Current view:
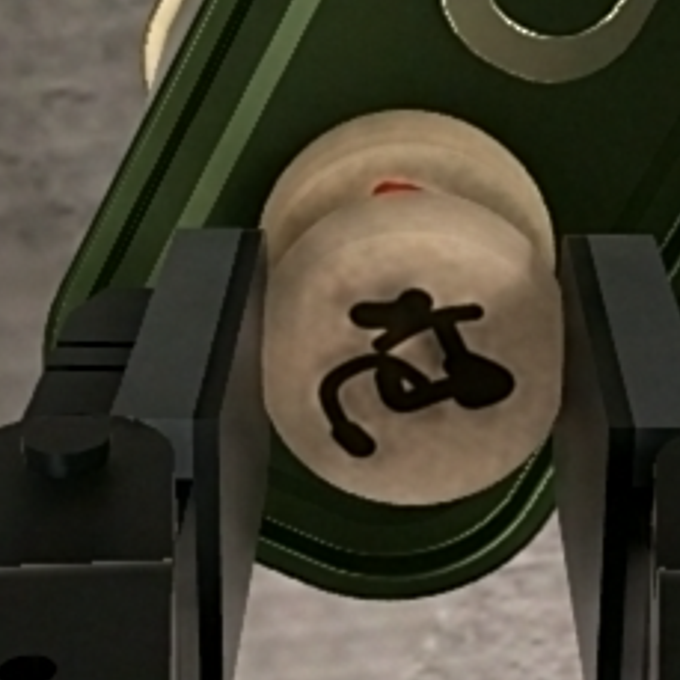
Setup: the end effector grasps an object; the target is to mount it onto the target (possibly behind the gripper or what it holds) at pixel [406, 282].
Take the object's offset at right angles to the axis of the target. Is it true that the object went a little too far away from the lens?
Yes
